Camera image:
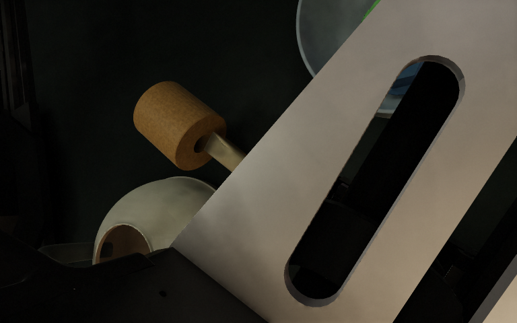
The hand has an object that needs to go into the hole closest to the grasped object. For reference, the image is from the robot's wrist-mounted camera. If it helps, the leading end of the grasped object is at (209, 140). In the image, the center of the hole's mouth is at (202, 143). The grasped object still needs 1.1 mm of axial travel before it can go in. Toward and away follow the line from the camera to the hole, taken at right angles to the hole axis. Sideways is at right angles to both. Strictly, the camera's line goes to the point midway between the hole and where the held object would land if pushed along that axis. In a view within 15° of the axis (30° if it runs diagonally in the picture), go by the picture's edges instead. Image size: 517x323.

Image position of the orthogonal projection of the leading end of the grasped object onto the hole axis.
(203, 144)
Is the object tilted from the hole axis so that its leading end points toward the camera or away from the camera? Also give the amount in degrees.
14° away
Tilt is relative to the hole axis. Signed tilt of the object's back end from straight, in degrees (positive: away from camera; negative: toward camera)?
-14°
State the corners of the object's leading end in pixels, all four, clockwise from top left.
(212, 131), (216, 132), (206, 150), (202, 149)
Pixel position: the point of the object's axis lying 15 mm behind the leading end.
(222, 151)
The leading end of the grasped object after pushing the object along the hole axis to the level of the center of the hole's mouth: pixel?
(208, 139)
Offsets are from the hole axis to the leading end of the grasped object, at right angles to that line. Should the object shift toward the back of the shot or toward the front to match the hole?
Toward the front
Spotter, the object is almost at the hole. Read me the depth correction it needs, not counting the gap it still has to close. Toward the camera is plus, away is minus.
+2.4 mm
